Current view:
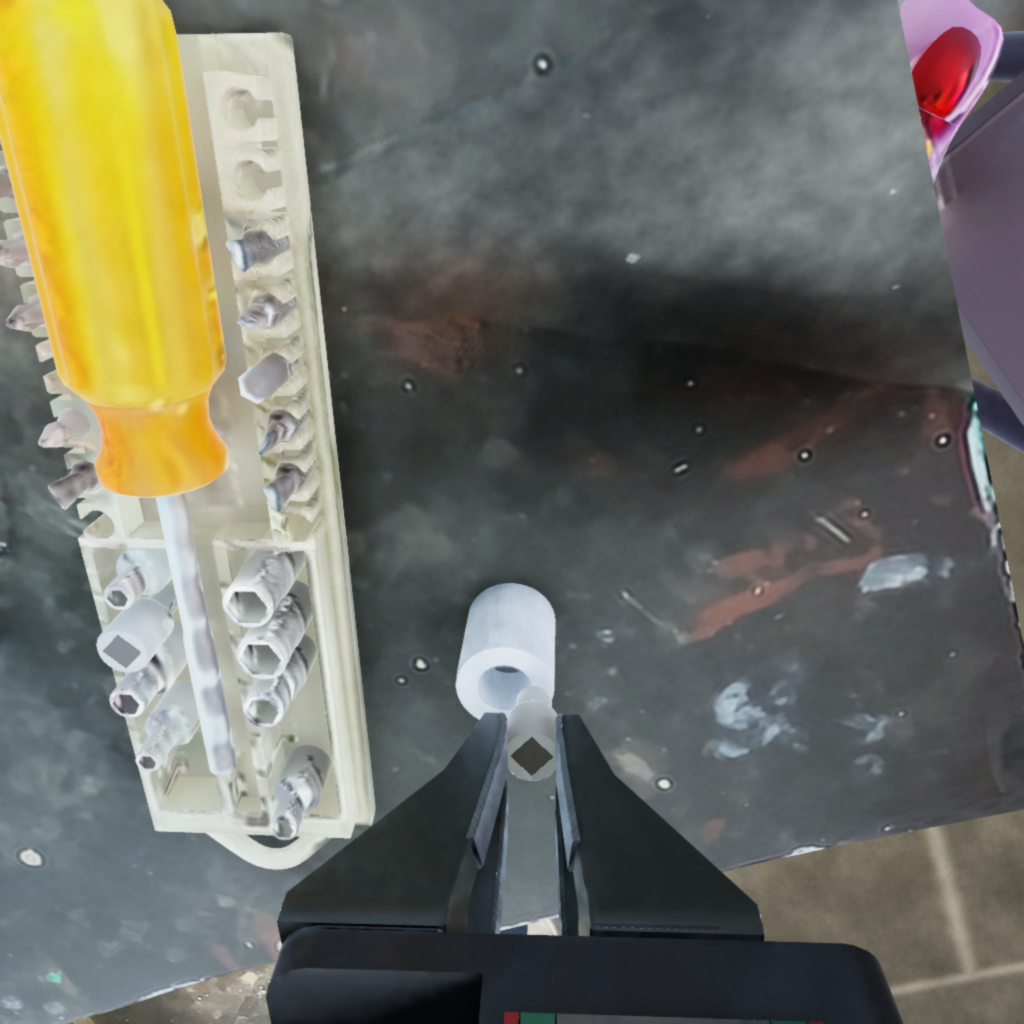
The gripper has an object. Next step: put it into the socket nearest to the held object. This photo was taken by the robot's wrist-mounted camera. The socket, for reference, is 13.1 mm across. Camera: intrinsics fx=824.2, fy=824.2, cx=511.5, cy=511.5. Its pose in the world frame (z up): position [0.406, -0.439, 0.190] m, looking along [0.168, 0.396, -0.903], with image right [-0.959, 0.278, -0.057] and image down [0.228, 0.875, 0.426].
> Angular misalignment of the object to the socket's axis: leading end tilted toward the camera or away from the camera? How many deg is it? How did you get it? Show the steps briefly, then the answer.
If it were straight, the object would be seen about 38° from end-on
It's seen about 26° from end-on
Its tail end leans 38 - 26 = 12° toward the camera, so its leading end points away from the camera
Final answer: 12° away
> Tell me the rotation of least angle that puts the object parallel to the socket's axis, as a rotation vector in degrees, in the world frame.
[-11, 4, 0]
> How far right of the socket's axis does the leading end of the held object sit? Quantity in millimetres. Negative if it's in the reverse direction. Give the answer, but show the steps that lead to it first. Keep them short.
Leading end at (534, 701), socket at (504, 688)
Gap along the axis ≈ 3.3 mm
Pushed straight in, it lands at (534, 692)
Its miss has a component of 30.2 px right
Scale that way ≈ 4.17 px/mm
Offset = 30.2 / 4.17 = 7.2 mm
Final answer: 7.2
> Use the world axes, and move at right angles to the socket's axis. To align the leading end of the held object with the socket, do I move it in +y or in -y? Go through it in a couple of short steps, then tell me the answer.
Move right ≈ -7.3 mm, along [-0.94, 0.33, 0.00]
Move away from the camera ≈ -0.6 mm, along [0.33, 0.94, 0.00]
y: -7.3 × 0.33 + -0.6 × 0.94 = -3.0 mm
Final answer: -y
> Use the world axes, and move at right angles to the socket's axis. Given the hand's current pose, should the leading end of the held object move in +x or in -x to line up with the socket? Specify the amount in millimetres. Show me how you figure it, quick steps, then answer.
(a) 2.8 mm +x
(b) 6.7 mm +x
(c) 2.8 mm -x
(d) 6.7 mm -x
Move right ≈ -7.3 mm, along [-0.94, 0.33, 0.00]
Move away from the camera ≈ -0.6 mm, along [0.33, 0.94, 0.00]
x: -7.3 × -0.94 + -0.6 × 0.33 = 6.7 mm
Final answer: b
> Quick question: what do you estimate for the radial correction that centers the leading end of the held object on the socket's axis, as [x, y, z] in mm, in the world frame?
[6.6, -3.0, 0.0]
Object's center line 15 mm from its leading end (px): (532, 732)
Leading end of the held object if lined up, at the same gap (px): (503, 696)
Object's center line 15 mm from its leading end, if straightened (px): (531, 744)
